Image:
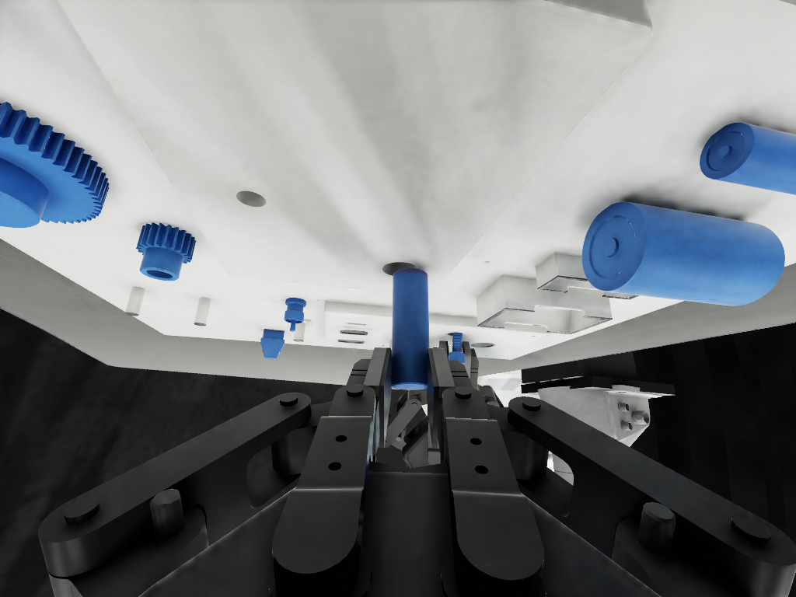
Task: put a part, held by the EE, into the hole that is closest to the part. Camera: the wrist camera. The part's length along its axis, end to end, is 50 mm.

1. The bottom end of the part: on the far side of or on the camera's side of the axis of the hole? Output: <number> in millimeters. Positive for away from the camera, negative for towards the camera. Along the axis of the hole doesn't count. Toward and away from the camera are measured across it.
-1
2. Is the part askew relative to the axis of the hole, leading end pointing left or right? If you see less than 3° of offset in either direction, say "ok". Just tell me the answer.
ok
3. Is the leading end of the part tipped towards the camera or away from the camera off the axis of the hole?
away
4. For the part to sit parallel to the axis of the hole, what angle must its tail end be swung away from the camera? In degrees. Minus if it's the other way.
3
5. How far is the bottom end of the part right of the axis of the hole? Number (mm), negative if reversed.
4
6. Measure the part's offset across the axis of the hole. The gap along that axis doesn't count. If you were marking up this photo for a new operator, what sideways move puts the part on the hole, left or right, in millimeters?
Left, 4 mm
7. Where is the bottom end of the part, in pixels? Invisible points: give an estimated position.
(410, 275)
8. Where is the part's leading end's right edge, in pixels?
(427, 275)
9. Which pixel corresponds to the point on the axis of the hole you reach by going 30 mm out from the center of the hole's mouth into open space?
(398, 333)
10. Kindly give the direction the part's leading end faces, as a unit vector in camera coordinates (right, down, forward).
[0.01, -0.93, 0.37]
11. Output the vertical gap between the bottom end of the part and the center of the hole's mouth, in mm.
3 mm
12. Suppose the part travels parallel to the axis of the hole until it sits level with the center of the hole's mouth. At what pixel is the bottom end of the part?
(410, 269)
